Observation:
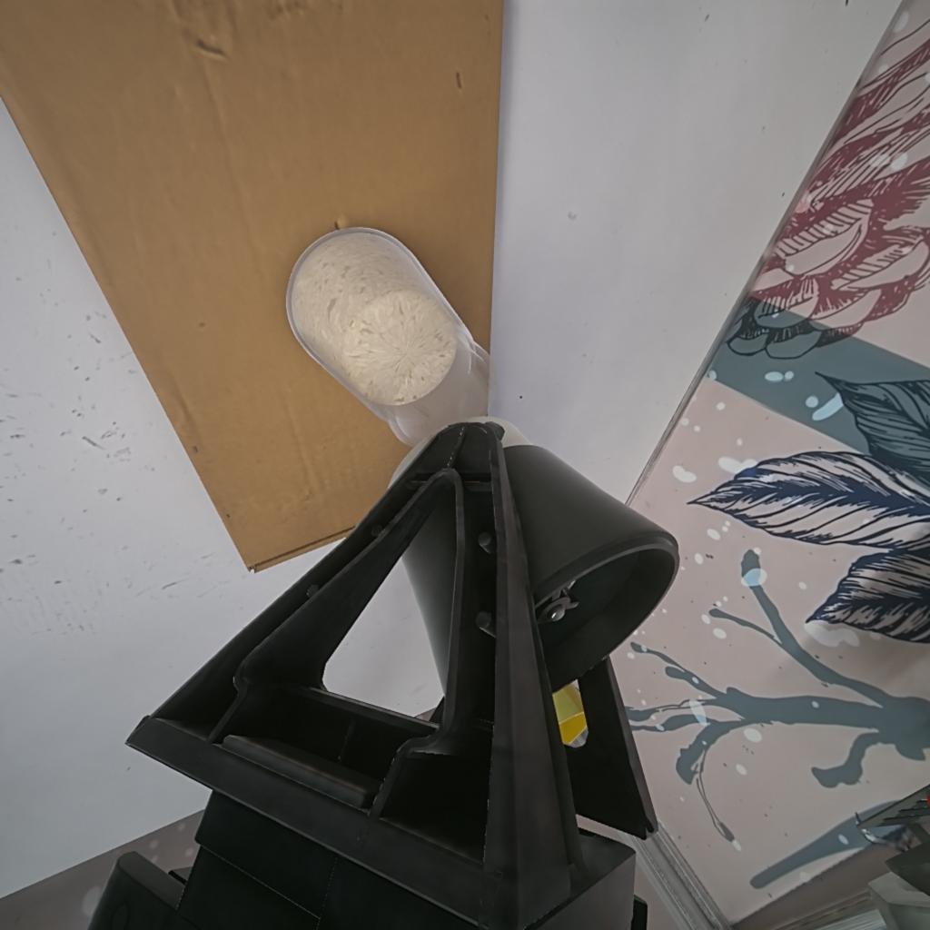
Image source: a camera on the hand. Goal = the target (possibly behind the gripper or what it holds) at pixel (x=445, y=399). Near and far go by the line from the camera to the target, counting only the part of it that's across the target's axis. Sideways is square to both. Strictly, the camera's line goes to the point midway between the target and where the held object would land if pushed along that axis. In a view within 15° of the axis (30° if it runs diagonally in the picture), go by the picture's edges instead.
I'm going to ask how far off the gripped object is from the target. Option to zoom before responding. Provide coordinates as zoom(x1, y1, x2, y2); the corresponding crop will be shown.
zoom(170, 250, 690, 770)
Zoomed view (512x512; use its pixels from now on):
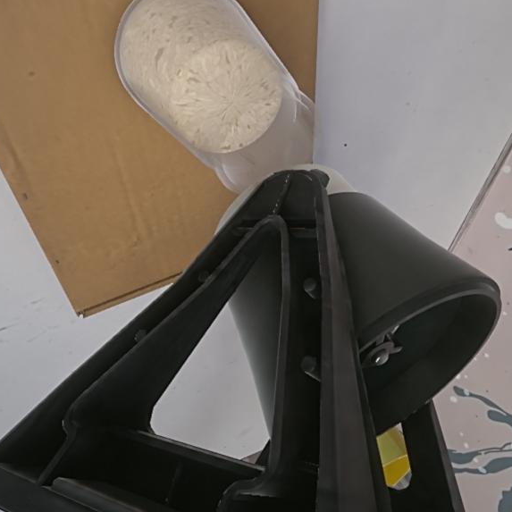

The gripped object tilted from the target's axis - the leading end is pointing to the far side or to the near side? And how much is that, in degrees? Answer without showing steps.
1° to the near side

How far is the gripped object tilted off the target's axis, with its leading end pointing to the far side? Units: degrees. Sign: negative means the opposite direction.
-1

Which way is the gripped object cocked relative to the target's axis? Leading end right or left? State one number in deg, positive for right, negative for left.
1

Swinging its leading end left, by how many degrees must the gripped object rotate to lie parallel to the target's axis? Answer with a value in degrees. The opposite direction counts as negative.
1

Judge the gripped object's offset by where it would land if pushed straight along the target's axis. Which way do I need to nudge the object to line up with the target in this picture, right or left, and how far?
Right, 13.3 mm

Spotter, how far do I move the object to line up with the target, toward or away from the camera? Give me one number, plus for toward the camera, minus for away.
+4.5 mm

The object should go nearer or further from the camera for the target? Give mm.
Nearer, 4.5 mm.
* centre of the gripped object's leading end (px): (284, 228)
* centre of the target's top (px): (271, 147)
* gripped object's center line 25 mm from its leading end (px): (327, 287)
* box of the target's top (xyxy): [214, 90, 322, 196]
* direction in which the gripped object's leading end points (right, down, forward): [-0.48, -0.61, 0.64]
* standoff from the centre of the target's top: 26.7 mm
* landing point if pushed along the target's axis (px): (246, 180)
